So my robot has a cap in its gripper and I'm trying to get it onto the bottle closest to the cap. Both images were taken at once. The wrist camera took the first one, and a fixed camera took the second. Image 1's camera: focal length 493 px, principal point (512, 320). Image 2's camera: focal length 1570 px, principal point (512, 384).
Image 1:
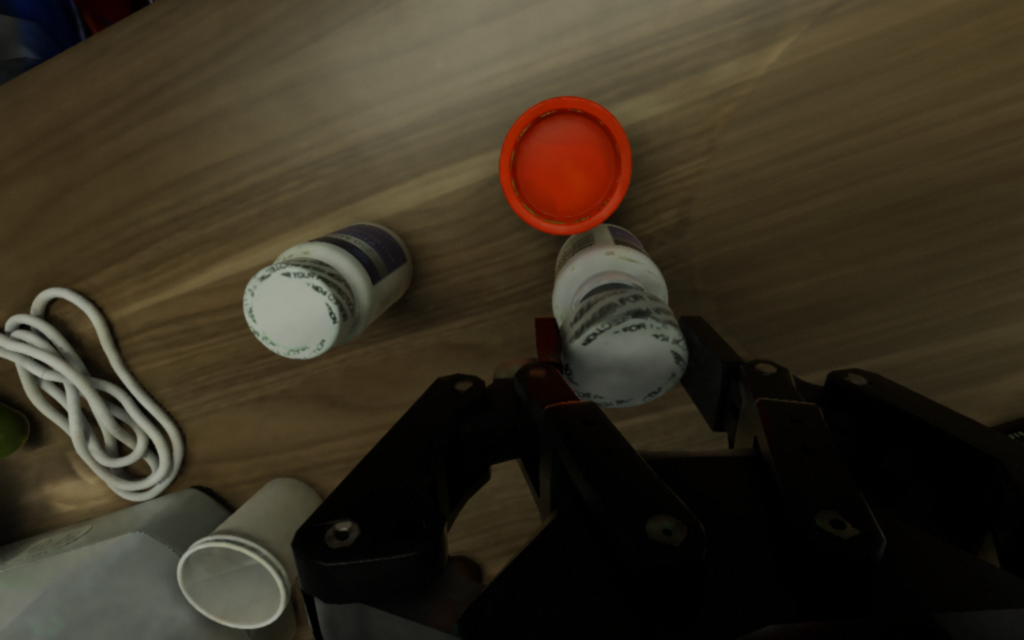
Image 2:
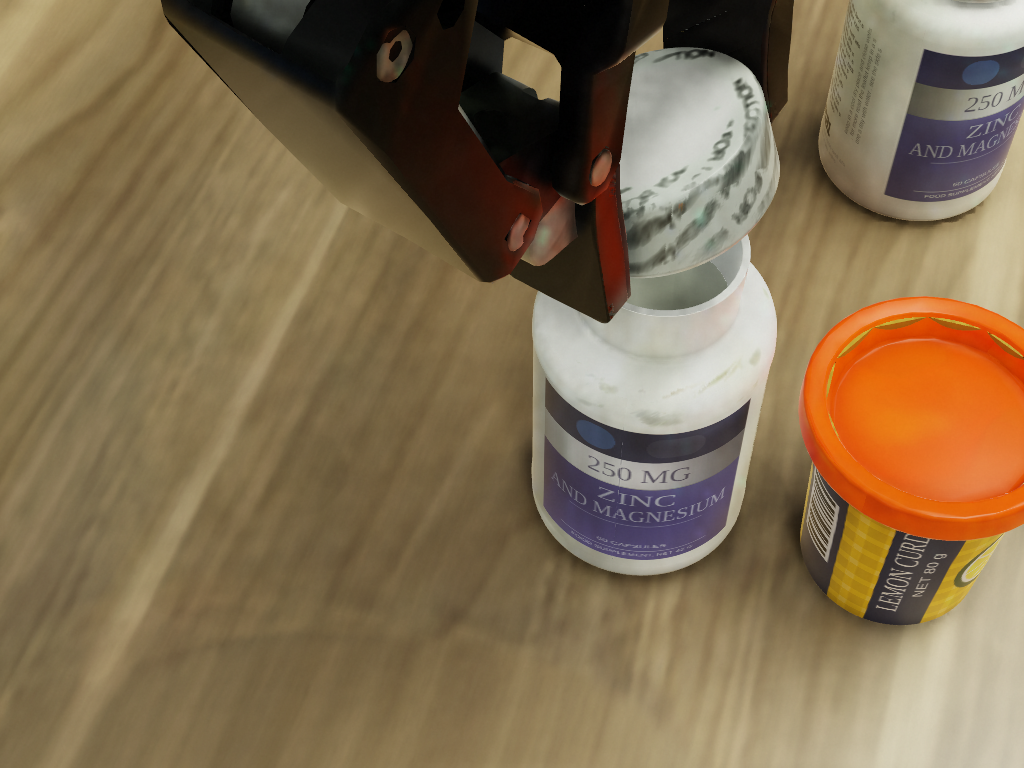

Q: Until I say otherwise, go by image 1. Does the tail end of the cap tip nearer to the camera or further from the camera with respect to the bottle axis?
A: Further
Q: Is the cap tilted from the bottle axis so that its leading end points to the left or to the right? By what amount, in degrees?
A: 0°
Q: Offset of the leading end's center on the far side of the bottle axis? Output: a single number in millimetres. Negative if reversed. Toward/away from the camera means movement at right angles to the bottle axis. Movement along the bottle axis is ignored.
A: 0
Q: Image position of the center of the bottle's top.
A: (613, 321)
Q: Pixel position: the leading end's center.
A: (616, 332)
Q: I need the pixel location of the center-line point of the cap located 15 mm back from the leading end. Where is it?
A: (624, 363)
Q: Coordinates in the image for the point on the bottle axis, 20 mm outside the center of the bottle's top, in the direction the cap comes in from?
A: (618, 342)
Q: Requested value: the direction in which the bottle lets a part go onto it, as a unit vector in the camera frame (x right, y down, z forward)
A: [0.11, -0.33, 0.94]
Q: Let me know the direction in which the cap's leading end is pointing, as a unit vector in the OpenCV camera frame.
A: [0.00, -0.63, 0.78]
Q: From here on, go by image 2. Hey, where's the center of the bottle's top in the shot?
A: (662, 246)
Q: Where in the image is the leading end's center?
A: (669, 199)
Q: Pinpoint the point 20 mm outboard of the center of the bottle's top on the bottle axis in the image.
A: (670, 168)
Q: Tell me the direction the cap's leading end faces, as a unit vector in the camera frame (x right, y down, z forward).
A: [0.34, 0.63, 0.70]
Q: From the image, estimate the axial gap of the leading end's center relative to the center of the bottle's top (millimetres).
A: 12 mm
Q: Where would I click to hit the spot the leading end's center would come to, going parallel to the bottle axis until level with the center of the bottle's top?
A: (664, 246)
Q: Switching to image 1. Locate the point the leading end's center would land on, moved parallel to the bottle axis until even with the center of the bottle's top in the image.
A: (613, 320)
